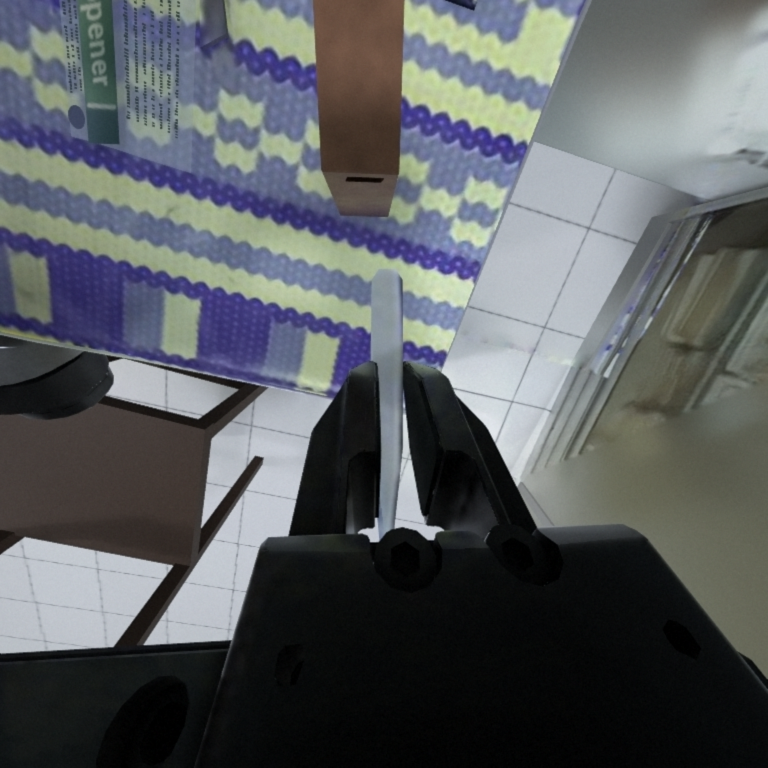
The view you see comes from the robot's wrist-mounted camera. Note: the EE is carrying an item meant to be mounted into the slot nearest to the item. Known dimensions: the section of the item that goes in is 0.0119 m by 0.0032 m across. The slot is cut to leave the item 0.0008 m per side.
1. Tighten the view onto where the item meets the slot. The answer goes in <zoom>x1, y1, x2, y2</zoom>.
<zoom>240, 80, 590, 430</zoom>
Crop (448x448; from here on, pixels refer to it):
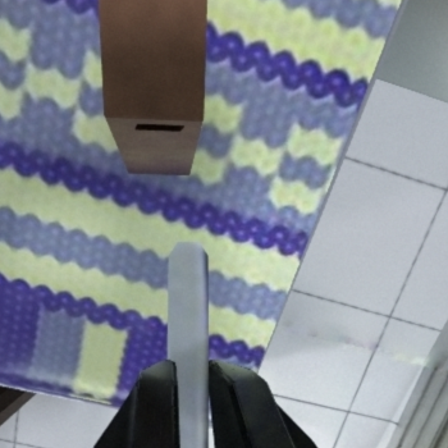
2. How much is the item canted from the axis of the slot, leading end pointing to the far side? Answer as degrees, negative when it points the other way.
10
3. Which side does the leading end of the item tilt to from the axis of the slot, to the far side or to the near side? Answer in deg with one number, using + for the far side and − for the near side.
10
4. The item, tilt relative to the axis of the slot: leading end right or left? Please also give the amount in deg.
Left, 1°
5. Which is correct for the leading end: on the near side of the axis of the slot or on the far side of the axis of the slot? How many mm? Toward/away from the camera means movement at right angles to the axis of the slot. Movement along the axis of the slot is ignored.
Near side, 9.6 mm
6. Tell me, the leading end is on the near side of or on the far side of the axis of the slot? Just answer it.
Near side
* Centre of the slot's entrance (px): (159, 127)
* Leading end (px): (188, 242)
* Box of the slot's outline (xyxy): [134, 123, 184, 131]
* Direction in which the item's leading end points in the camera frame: [0.00, -0.99, -0.17]
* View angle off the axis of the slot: 73°
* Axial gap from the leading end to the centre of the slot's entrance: 29.1 mm
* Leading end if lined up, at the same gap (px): (159, 243)
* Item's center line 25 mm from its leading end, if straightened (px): (186, 333)
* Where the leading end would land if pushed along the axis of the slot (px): (190, 114)
